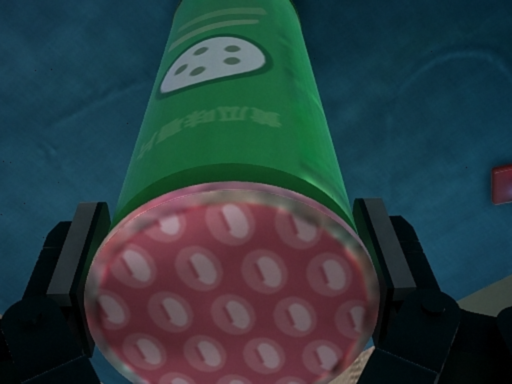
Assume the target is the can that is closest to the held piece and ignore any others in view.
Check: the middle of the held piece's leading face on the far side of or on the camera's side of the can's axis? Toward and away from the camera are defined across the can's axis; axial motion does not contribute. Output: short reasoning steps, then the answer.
Leading end at (233, 303), can at (233, 272)
Gap along the axis ≈ 14.4 mm
Pushed straight on, it lands at (234, 264)
Its miss has a component of 8.3 px towards the camera
Scale that way ≈ 2.83 px/mm
Offset = 8.3 / 2.83 = 2.9 mm
Answer: Camera's side
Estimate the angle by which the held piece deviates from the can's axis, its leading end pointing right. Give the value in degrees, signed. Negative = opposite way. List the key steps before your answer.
Leading end at (233, 303)
10 mm back along its center line: (233, 333)
If it were straight, that would be at (232, 335)
The difference has a component of 1.0 px right
At about 4.36 px/mm, that's 1.0 / 4.36 = 0.2 mm
Its tail end leans asin(0.2 / 10) = 1° that way, so its leading end points left
Answer: -1
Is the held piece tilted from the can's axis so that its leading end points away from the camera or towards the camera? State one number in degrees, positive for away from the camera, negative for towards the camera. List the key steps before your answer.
If it were straight, the held piece would be seen about 45° from end-on
It's seen about 42° from end-on
Its tail end leans 45 - 42 = 3° towards the camera, so its leading end points away from the camera
Answer: 3
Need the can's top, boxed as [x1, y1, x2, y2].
[104, 162, 362, 357]
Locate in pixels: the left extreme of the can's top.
(103, 268)
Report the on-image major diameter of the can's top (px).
258
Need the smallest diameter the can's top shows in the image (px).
193
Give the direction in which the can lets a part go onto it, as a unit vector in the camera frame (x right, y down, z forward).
[-0.01, -0.57, 0.82]
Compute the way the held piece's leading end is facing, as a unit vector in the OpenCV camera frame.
[-0.03, -0.53, 0.85]
